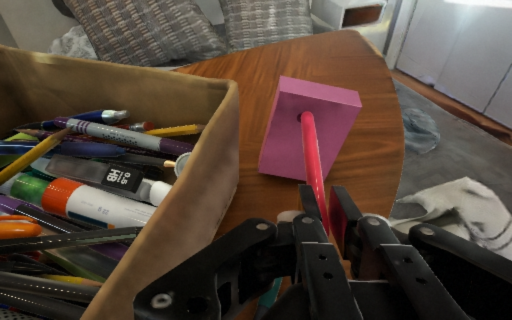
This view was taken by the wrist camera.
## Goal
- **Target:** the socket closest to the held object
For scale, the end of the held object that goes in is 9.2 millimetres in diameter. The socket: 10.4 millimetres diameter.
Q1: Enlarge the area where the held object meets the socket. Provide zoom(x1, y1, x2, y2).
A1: zoom(240, 60, 340, 160)
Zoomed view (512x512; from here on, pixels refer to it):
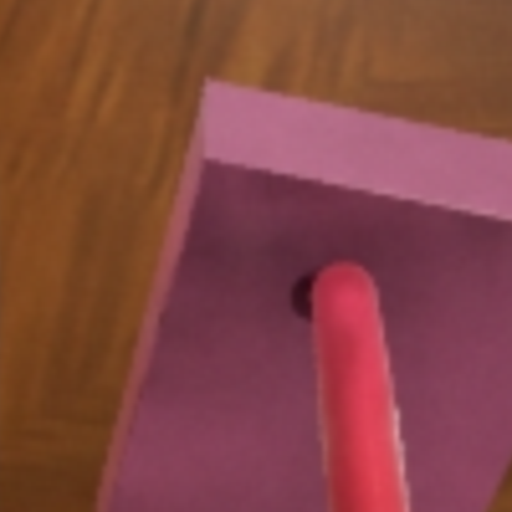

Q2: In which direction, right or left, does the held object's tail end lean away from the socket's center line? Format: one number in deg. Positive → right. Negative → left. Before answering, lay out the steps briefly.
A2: Leading end at (342, 280)
30 mm back along its center line: (359, 428)
If it were straight, that would be at (351, 418)
The difference has a component of 7.0 px right
At about 7.93 px/mm, that's 7.0 / 7.93 = 0.9 mm
Its tail end leans asin(0.9 / 30) = 2° that way, so its leading end points left
So: 2

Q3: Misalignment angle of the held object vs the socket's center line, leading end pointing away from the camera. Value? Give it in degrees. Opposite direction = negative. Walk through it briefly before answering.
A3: If it were straight, the held object would be seen about 36° from end-on
It's seen about 39° from end-on
Its tail end leans 39 - 36 = 3° farther from the camera, so its leading end points closer to the camera
So: -3

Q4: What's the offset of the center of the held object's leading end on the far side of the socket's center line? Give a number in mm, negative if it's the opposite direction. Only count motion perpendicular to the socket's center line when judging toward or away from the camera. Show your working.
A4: Leading end at (342, 280), socket at (325, 296)
Gap along the axis ≈ 9.5 mm
Pushed straight in, it lands at (339, 241)
Its miss has a component of 53.4 px closer to the camera
Scale that way ≈ 5.58 px/mm
Offset = 53.4 / 5.58 = 9.6 mm
So: -9.6
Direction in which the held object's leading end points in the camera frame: [0.04, -0.73, 0.68]
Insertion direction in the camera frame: [0.08, -0.69, 0.72]
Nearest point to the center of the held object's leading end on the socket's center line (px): (327, 335)
